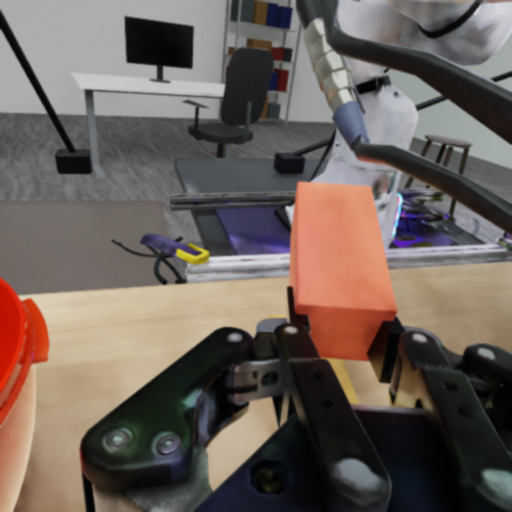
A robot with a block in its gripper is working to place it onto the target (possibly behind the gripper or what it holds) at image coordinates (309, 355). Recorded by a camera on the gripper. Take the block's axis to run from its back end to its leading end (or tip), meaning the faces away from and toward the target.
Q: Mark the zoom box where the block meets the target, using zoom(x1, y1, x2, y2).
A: zoom(190, 110, 490, 410)
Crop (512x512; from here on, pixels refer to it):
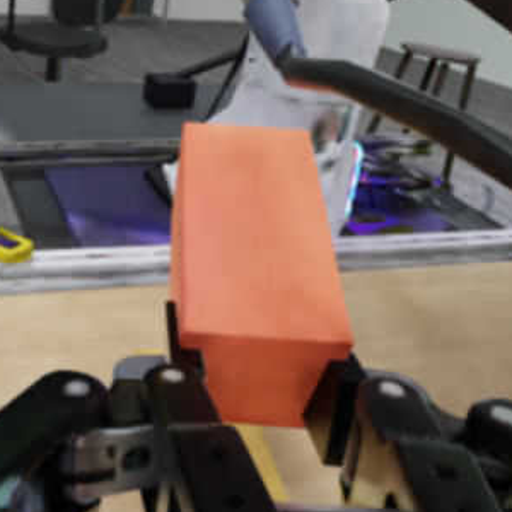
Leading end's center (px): (232, 306)
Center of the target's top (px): (204, 419)
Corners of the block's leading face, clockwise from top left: (171, 212), (282, 220), (313, 432), (165, 419)
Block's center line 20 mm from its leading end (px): (243, 259)
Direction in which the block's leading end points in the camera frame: [-0.02, 0.70, 0.72]
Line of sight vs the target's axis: 48°
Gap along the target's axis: 45.2 mm

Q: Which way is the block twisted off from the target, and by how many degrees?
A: Clockwise, 8°

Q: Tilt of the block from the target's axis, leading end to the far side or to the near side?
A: Far side

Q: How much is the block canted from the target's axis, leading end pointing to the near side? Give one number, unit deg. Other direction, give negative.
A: -17
